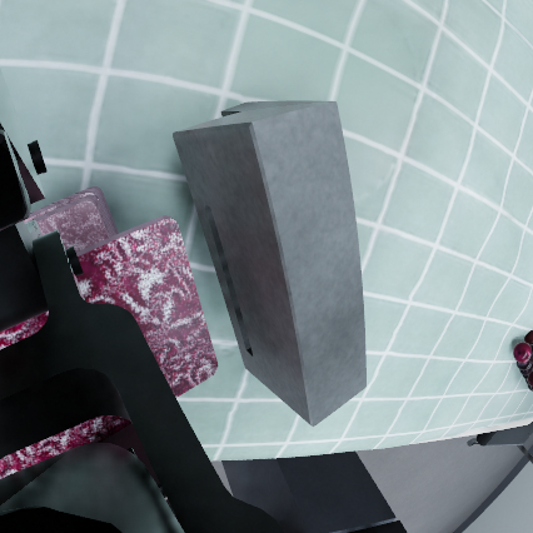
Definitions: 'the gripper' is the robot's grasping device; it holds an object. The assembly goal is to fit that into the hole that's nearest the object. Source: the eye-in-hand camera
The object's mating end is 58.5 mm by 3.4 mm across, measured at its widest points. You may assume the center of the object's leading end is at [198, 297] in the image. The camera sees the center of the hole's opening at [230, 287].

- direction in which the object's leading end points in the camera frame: [0.78, -0.46, 0.42]
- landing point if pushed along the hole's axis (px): [229, 281]

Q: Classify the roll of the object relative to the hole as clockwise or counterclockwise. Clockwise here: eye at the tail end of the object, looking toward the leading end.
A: counterclockwise

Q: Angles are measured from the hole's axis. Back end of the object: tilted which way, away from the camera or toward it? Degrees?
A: Toward the camera, 11°

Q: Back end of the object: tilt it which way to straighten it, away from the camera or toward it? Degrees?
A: Away from the camera, 11°
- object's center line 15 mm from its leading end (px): [160, 318]

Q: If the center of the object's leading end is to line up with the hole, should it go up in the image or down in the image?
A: down
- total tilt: 11°
